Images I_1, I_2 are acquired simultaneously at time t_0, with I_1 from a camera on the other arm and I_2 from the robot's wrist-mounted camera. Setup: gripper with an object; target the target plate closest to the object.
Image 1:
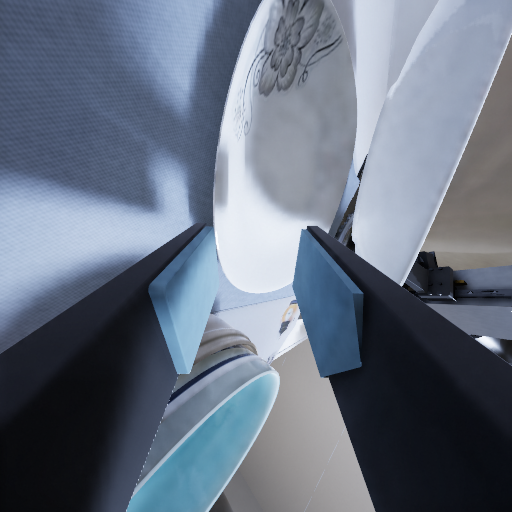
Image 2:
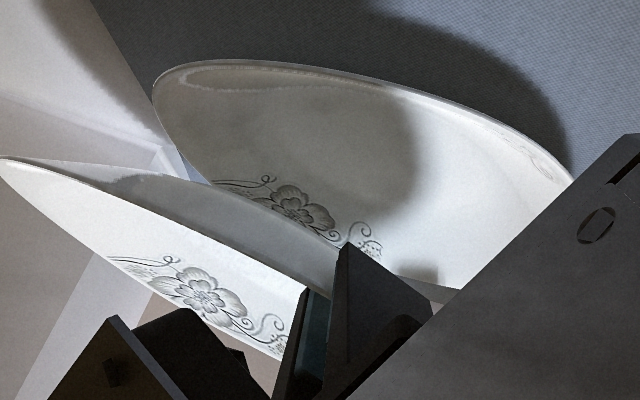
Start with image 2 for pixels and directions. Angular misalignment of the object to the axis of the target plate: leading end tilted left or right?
right

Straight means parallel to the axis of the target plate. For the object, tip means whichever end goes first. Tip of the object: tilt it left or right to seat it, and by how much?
Left by 6°

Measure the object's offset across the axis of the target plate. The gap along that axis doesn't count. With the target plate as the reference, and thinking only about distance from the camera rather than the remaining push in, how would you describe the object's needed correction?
Further from the camera

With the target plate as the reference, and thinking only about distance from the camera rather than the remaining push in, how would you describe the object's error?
Closer to the camera than the target

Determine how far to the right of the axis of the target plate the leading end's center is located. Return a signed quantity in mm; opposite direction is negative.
-30

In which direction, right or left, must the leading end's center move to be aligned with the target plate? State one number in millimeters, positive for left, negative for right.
-30

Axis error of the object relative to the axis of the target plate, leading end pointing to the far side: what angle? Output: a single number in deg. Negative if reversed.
+1
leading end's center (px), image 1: [372, 177]
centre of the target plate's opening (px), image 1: [308, 193]
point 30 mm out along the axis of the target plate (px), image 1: [340, 197]
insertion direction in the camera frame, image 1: [-0.73, -0.35, 0.59]
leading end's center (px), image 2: [273, 253]
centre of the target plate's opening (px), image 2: [361, 203]
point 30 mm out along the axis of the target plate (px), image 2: [341, 257]
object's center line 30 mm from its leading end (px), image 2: [240, 312]
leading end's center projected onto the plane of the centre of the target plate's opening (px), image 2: [307, 172]
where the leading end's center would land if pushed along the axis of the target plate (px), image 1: [324, 175]

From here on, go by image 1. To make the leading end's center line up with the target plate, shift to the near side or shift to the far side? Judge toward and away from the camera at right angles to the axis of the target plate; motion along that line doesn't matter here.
near side

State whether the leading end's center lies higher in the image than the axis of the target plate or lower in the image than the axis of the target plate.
higher

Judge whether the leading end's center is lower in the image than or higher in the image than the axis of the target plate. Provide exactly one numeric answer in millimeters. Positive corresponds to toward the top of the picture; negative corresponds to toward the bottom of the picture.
+18
